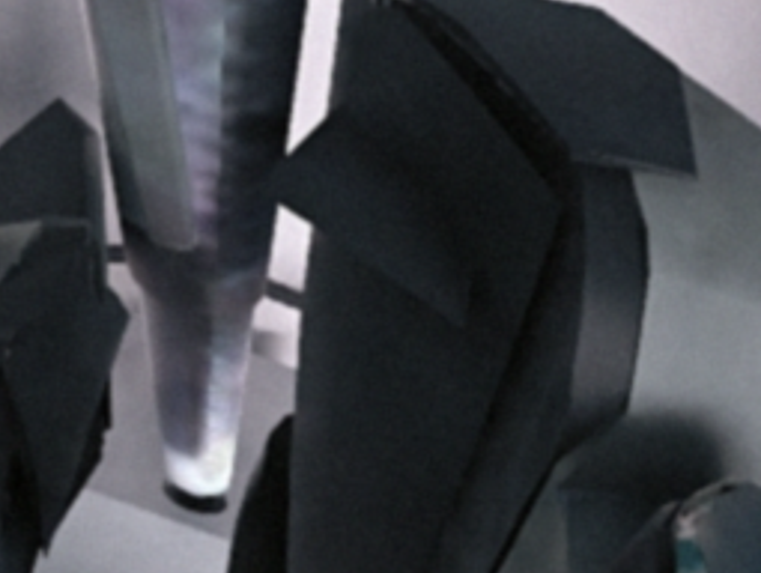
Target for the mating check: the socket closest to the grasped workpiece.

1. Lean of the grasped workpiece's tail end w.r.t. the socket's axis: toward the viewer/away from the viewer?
Toward
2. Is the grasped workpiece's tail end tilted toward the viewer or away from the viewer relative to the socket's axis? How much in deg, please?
28° toward
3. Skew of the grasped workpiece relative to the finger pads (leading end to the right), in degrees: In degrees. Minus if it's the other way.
1
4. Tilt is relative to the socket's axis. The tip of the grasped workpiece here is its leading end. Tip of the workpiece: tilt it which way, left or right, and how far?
4° to the left
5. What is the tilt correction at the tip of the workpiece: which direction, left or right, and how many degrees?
Left, 4°
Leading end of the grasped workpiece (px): (197, 487)
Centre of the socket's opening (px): (194, 495)
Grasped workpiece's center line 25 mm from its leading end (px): (196, 450)
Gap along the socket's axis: 2 mm
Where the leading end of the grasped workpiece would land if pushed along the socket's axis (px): (194, 495)
